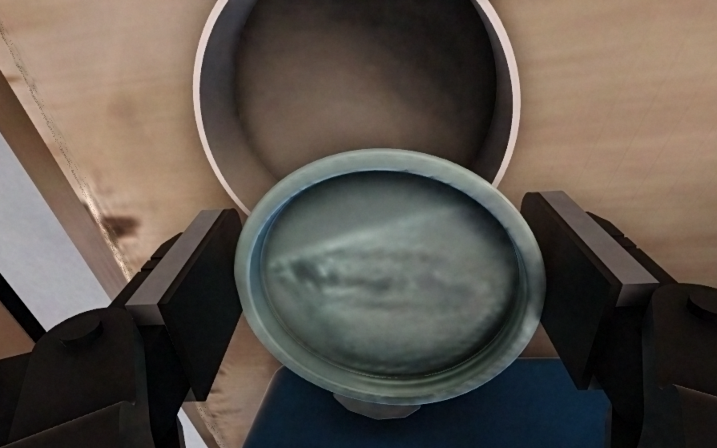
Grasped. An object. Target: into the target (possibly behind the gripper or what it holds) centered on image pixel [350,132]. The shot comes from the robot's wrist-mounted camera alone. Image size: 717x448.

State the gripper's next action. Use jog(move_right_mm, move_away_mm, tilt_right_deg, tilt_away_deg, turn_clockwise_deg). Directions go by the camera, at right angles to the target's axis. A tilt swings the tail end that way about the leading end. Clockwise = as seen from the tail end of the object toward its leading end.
jog(-13.0, -31.7, 1, 4, 0)
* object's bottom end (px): (385, 281)
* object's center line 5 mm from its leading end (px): (383, 294)
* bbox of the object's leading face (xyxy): [266, 162, 511, 368]
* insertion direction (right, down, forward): [0.12, -0.58, 0.81]
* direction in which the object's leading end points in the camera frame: [0.13, -0.52, 0.84]
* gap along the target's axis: 3.4 mm
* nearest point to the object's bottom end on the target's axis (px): (348, 139)
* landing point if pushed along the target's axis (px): (385, 272)
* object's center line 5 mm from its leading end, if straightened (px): (383, 295)
